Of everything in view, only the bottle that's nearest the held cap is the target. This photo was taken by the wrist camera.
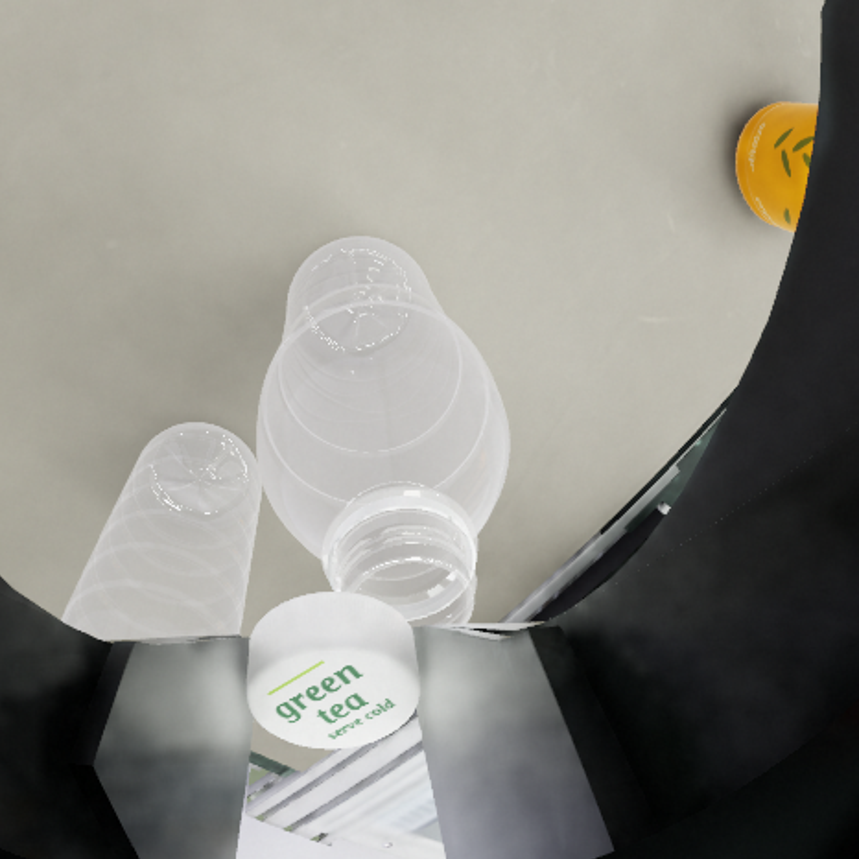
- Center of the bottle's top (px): (408, 609)
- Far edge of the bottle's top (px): (409, 655)
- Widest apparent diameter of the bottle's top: 134 px
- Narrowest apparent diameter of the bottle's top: 97 px
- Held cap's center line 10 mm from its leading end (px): (333, 693)
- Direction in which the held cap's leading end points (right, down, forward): [-0.01, -0.42, 0.91]
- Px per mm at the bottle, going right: 5.4
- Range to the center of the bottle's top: 12.5 cm
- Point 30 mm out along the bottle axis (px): (426, 737)

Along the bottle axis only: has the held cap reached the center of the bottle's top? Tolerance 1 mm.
No
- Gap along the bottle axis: 5.1 mm
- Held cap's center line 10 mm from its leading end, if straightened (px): (332, 692)
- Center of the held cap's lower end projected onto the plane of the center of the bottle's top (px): (331, 632)
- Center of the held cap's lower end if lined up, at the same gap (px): (411, 627)

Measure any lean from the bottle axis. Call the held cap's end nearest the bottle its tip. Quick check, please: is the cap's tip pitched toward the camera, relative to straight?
Yes

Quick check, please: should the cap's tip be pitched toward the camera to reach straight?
No

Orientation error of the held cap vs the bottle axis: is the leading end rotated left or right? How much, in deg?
Left, 1°

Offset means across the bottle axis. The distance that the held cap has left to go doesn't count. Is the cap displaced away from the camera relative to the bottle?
Yes

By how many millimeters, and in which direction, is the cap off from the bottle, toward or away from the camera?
4.5 mm away from the camera
